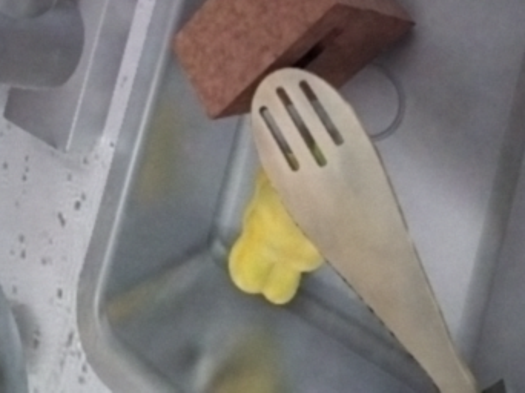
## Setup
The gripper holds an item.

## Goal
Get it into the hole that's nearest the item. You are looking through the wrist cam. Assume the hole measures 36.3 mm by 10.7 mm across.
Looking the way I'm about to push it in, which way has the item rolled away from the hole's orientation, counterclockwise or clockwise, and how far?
Clockwise, 20°.

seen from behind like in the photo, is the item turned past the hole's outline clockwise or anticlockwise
clockwise

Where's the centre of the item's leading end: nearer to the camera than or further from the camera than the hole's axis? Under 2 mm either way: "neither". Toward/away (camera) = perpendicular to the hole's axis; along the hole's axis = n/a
Nearer

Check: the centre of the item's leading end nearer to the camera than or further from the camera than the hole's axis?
Nearer

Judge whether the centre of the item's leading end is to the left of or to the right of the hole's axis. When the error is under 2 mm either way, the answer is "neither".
Left

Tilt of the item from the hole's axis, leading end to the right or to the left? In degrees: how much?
0°
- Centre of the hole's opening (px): (305,60)
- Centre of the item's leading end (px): (270,74)
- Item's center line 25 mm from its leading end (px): (311,143)
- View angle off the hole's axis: 72°
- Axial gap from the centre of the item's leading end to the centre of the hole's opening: 2.1 mm
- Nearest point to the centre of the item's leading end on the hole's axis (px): (308,65)
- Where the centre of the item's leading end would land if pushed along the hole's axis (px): (267,69)
